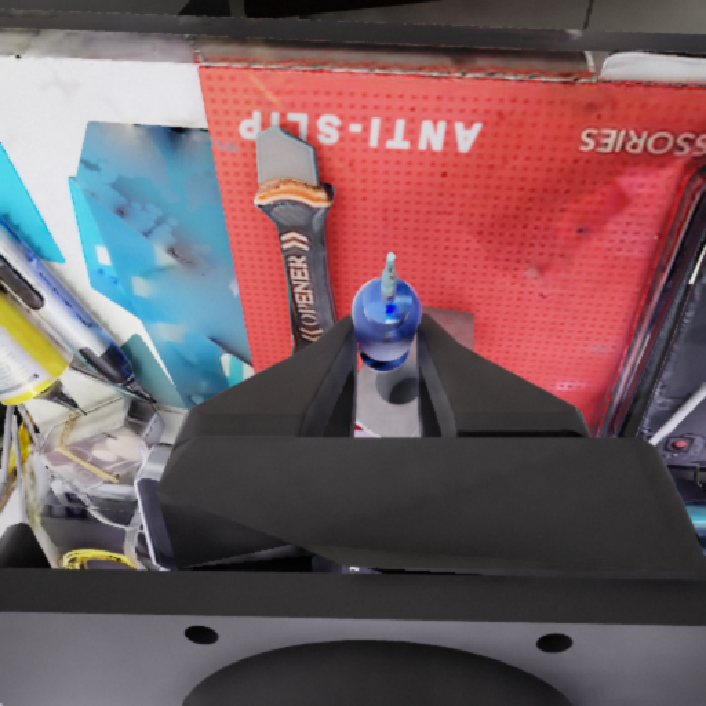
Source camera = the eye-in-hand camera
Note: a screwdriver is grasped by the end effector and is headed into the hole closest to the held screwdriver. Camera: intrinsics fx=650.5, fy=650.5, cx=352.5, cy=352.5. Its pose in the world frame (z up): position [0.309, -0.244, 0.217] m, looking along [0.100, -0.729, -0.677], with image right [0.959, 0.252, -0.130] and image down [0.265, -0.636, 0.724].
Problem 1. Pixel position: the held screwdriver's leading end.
[383, 348]

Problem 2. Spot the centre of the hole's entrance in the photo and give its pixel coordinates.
[399, 381]

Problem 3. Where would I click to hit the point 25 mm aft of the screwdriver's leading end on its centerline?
[384, 337]

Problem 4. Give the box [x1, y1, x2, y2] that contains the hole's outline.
[375, 357, 424, 404]

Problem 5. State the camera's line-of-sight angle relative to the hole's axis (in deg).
20.8

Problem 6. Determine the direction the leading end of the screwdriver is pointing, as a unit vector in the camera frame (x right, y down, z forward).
[0.04, 0.11, 0.99]

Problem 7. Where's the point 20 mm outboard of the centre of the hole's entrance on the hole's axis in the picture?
[387, 362]

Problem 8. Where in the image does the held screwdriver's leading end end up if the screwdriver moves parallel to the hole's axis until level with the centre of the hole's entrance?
[394, 366]

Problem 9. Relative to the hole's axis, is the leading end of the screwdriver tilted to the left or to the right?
left

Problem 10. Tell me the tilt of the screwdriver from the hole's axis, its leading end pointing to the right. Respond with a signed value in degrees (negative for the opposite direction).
-12.2

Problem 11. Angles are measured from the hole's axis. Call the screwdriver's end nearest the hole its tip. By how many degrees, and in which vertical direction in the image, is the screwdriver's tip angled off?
14.1° up

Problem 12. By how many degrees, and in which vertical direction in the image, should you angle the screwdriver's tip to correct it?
14.1° down

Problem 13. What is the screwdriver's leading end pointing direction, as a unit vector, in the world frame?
[0.16, -0.79, -0.60]

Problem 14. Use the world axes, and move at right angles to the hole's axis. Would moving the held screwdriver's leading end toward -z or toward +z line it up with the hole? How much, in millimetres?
5 mm +z

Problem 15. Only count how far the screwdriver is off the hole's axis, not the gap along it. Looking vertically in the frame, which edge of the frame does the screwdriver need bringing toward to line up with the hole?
The bottom edge

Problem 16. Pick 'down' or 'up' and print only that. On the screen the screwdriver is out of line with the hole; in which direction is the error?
up

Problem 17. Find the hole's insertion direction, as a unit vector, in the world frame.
[0.43, -0.81, -0.40]
